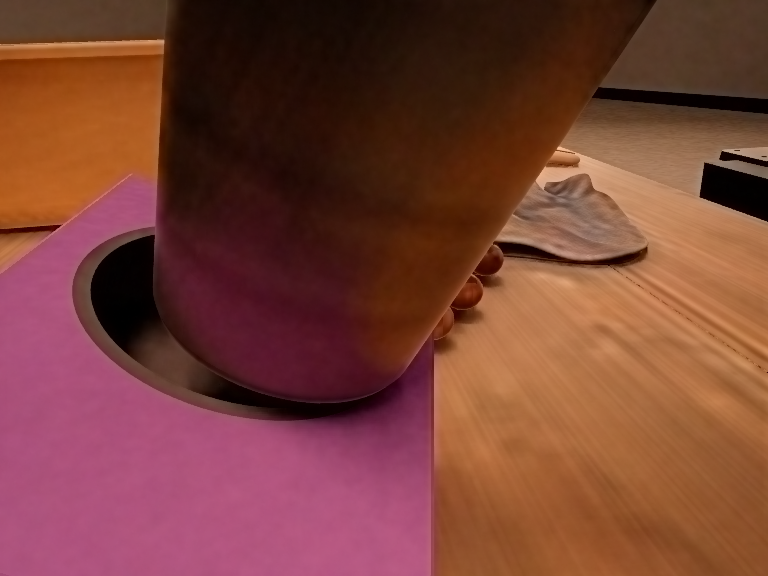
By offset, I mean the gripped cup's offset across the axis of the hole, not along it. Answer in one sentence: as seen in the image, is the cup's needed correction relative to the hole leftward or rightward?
Its needed correction is leftward.
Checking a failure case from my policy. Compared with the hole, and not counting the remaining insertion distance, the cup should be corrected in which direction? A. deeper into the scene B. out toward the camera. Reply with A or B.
A
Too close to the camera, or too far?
Too close.
